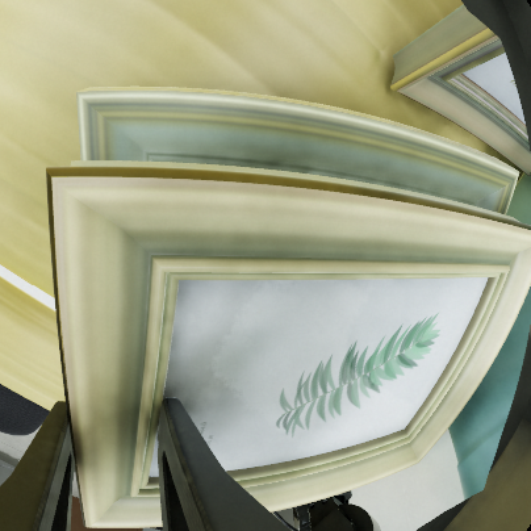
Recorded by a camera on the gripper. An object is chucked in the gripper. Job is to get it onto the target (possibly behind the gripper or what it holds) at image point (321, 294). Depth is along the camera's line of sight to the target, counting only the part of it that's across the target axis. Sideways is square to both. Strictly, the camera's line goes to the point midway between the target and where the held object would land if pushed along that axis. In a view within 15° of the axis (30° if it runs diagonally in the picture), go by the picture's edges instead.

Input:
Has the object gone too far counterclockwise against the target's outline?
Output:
No
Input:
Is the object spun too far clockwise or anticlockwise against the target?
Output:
clockwise
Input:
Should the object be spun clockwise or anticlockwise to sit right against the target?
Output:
anticlockwise
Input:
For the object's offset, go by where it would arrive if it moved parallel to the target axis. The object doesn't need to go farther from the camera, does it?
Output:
No, it doesn't.
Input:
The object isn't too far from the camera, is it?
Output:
Yes, it is.
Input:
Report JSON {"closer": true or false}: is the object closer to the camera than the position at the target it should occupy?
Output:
{"closer": false}
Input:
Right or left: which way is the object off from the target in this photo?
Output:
It's off to the left.
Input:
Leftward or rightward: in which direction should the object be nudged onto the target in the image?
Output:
Rightward
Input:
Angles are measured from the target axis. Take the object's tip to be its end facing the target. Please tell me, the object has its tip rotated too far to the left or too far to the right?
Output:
Too far to the left.
